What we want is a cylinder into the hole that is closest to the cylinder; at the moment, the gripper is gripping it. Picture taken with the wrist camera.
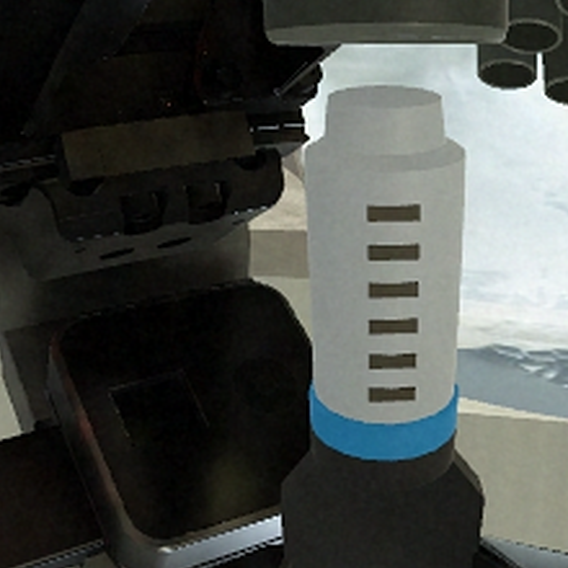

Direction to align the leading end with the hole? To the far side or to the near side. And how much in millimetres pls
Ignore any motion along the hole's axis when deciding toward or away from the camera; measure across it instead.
Can't tell exactly from this view: probably between 10.0 mm to the near side and 20.0 mm to the far side. I'd look again from closer, or from another side.
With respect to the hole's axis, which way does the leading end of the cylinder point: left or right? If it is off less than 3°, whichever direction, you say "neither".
neither
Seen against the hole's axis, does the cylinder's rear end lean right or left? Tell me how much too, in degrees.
Left, 1.1°
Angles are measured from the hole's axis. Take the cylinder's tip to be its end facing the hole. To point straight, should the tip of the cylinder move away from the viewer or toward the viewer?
away
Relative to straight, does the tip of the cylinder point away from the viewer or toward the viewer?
toward
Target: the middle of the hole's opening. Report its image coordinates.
[386, 39]
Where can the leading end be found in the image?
[384, 95]
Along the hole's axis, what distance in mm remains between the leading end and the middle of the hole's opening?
5.1 mm
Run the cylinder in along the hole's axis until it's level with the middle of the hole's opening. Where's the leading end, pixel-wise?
[382, 39]
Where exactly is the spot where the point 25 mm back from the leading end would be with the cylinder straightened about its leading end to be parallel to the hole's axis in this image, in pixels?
[389, 360]
